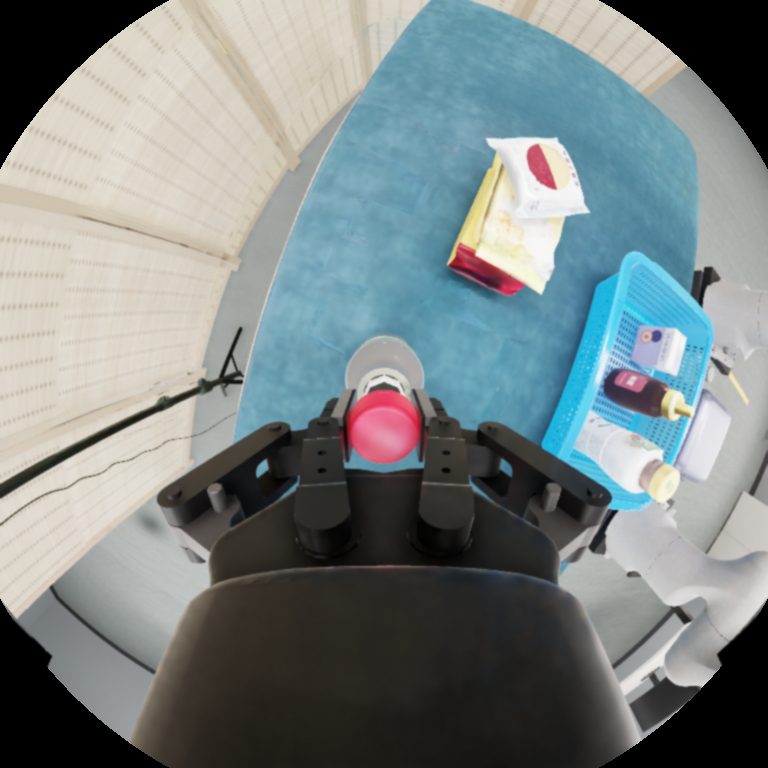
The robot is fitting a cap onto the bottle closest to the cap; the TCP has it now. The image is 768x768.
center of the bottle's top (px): (383, 401)
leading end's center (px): (383, 420)
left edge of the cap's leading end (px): (351, 419)
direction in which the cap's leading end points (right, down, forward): [0.00, -0.34, 0.94]
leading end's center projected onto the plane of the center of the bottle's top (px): (384, 402)
